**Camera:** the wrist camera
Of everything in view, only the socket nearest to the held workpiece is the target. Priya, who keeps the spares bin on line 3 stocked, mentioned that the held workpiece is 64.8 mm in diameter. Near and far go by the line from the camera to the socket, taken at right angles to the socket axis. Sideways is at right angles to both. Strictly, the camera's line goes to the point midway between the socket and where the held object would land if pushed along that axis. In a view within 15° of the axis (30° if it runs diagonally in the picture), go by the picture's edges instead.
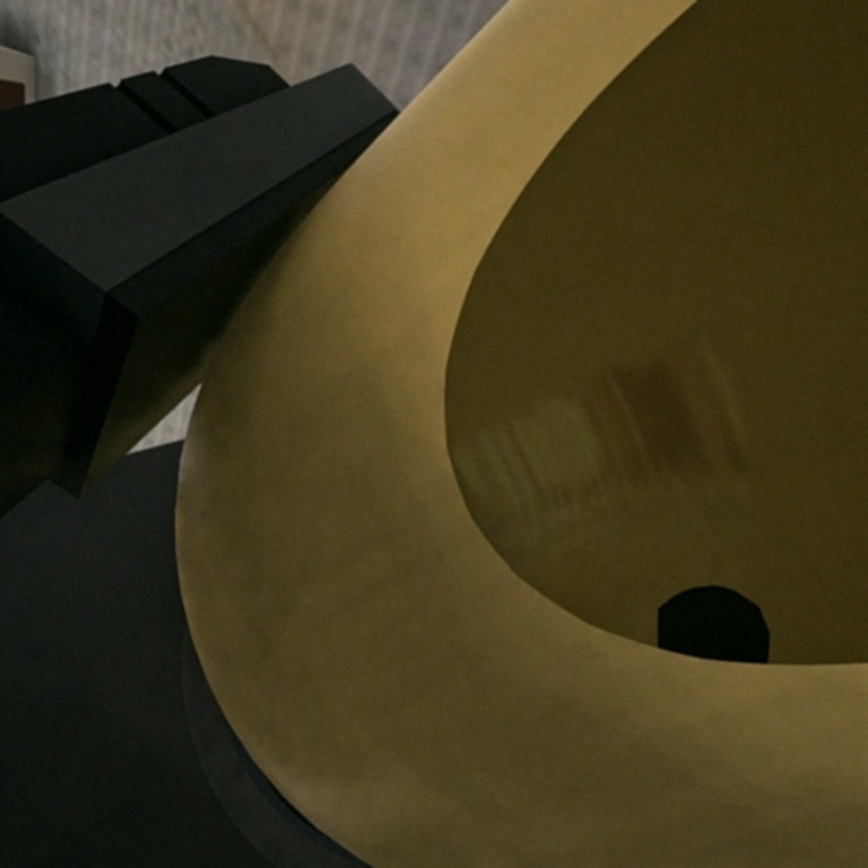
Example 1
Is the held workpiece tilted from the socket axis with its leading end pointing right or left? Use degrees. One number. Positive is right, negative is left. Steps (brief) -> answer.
Leading end at (416, 566)
50 mm back along its center line: (646, 423)
If it were straight, that would be at (513, 329)
The difference has a component of 161.5 px right
At about 13.33 px/mm, that's 161.5 / 13.33 = 12.1 mm
Its back end leans asin(12.1 / 50) = 14° that way, so its leading end points left
Final answer: -14
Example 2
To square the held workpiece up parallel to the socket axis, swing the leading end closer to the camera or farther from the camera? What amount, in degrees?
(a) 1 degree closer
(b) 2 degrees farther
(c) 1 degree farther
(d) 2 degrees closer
d
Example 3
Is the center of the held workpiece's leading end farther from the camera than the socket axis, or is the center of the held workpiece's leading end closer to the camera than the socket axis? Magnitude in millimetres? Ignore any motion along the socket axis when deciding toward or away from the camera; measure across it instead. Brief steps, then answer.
Leading end at (416, 566), socket at (431, 611)
Gap along the axis ≈ 10.2 mm
Pushed straight in, it lands at (407, 588)
Its miss has a component of 9.3 px farther from the camera
Scale that way ≈ 5.85 px/mm
Offset = 9.3 / 5.85 = 1.6 mm
Final answer: Farther, 1.6 mm
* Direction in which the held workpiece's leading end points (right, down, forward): [-0.37, 0.42, 0.83]
